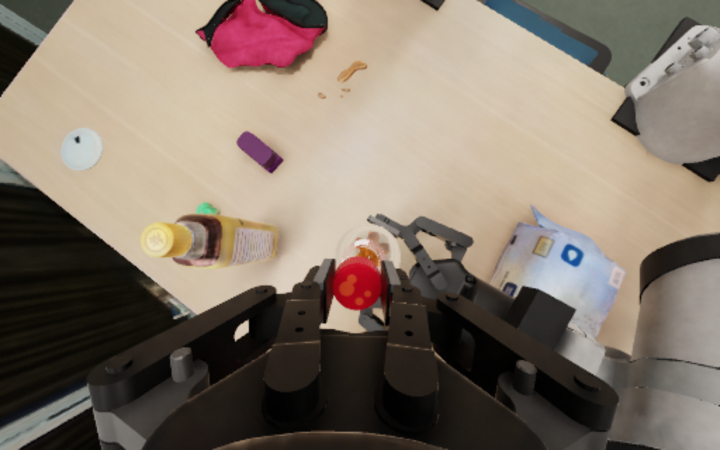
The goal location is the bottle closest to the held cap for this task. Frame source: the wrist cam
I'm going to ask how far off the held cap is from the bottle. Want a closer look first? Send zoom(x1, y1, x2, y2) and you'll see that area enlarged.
zoom(280, 190, 430, 340)
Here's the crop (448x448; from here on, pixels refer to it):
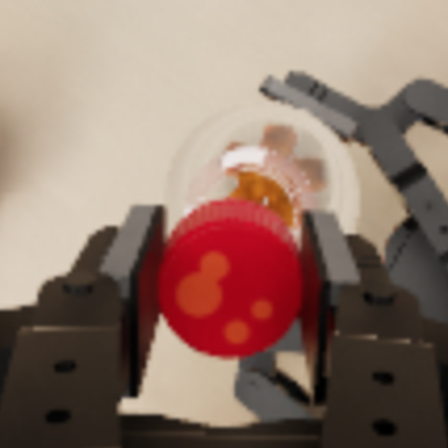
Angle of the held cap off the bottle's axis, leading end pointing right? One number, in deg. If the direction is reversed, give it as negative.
-3
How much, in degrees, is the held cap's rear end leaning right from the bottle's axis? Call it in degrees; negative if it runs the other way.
3
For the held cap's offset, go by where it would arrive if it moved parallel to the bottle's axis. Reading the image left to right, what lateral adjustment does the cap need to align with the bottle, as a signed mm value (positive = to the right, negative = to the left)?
+3 mm
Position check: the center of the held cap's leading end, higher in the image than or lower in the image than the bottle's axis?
Lower
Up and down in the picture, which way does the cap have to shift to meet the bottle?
Up
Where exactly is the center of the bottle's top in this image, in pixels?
x=247, y=219
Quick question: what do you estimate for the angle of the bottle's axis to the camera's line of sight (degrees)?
5°
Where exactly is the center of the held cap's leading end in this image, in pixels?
x=231, y=264
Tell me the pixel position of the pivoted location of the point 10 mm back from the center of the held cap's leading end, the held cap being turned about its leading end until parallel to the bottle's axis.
x=228, y=271
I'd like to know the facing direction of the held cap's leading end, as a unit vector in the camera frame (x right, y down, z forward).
[-0.01, -0.14, 0.99]
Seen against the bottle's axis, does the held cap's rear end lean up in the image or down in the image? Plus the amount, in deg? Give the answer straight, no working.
Down, 12°
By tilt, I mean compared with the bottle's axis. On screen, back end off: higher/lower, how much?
Lower, 12°
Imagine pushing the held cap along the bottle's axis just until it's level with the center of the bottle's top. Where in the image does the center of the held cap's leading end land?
x=233, y=258
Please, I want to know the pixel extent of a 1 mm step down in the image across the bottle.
4.4
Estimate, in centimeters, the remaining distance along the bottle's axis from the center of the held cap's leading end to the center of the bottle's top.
Can't tell exactly when looking along the axis: roughly 0 to 1.4 cm. A look from the side would help.
